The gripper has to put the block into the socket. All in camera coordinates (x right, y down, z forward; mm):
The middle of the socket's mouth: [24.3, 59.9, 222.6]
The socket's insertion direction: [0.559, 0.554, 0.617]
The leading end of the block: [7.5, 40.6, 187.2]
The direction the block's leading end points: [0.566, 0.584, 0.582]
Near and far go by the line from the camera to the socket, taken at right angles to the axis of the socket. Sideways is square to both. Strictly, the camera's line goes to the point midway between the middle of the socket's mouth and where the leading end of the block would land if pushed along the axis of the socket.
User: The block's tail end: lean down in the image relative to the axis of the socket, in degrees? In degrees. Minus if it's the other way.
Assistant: -1
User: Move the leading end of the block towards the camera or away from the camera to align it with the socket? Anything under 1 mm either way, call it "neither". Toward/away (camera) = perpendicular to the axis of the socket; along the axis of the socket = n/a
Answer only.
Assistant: away
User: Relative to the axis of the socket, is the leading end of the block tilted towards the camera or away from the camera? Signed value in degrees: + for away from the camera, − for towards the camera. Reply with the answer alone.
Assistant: -2
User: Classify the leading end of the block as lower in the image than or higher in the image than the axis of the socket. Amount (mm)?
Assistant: 0.3 mm lower
